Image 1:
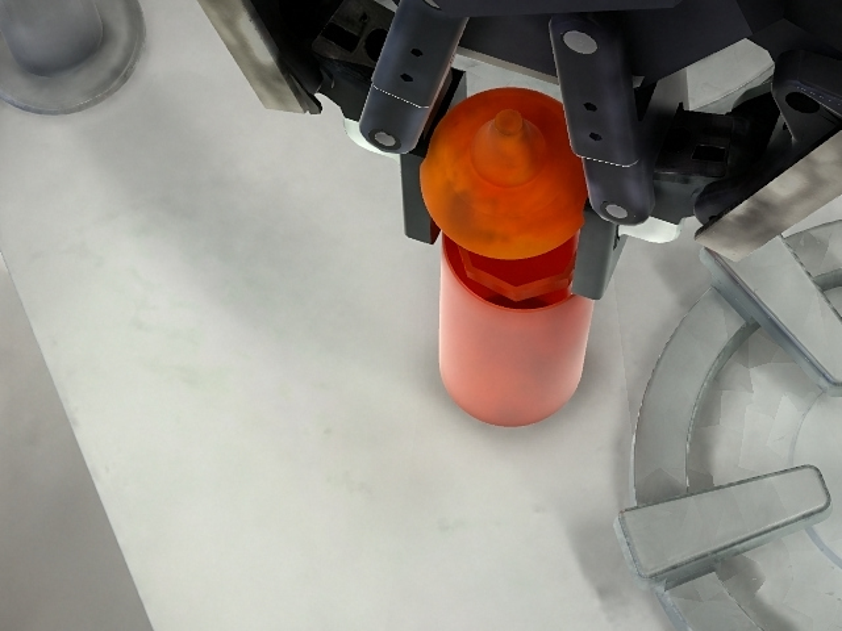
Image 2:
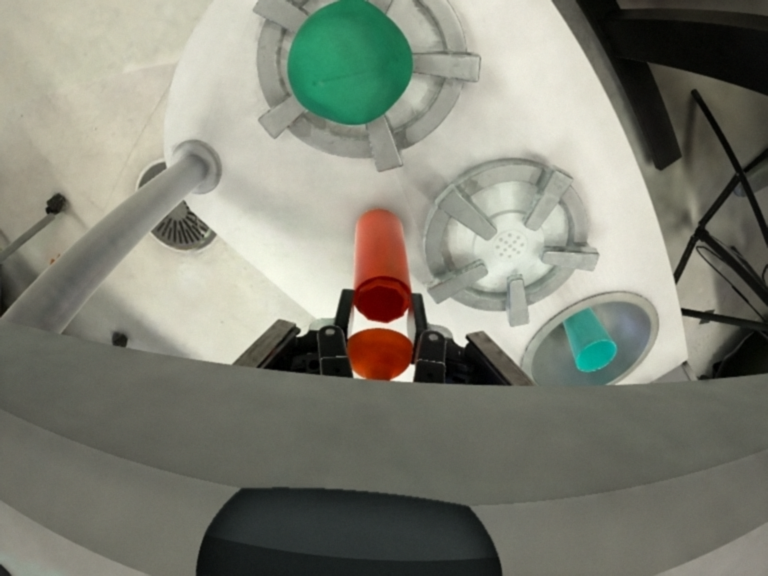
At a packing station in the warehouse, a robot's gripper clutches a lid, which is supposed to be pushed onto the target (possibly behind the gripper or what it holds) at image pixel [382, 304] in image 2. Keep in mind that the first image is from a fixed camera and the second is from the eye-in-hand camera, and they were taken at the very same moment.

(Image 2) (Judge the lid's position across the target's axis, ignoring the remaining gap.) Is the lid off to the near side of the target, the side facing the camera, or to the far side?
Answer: far
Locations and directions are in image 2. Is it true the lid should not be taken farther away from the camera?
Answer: Yes
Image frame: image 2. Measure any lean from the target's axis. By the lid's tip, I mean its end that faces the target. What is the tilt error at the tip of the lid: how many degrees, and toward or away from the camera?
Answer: 4° toward the camera
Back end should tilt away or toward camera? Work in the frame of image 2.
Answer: toward
